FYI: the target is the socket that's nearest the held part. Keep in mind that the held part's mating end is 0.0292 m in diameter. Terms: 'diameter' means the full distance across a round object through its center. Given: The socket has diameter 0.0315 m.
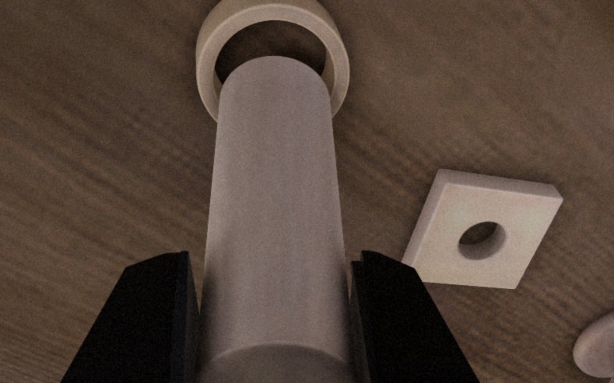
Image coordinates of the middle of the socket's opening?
(275, 80)

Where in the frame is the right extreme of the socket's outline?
(335, 68)

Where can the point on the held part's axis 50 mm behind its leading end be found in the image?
(276, 234)

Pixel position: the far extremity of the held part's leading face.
(285, 147)

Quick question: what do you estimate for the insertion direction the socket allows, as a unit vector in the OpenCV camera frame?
[-0.19, -0.63, 0.75]

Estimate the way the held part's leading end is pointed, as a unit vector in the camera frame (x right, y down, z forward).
[-0.09, -0.71, 0.69]

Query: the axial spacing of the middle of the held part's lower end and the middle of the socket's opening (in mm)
4 mm

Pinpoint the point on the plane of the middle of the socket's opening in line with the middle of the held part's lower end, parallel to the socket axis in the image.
(273, 96)

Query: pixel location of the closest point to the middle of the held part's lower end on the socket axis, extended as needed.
(276, 87)

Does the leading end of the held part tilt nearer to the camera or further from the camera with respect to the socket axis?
Nearer

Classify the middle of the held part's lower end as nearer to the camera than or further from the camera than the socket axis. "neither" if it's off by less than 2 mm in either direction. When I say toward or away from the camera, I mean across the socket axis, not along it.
Further

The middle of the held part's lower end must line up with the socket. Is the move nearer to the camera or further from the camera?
Nearer

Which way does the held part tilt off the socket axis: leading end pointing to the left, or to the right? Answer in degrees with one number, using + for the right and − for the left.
6

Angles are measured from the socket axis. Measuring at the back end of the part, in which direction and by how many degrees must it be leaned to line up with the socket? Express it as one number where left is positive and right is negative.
-6°

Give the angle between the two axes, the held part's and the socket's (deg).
8 deg
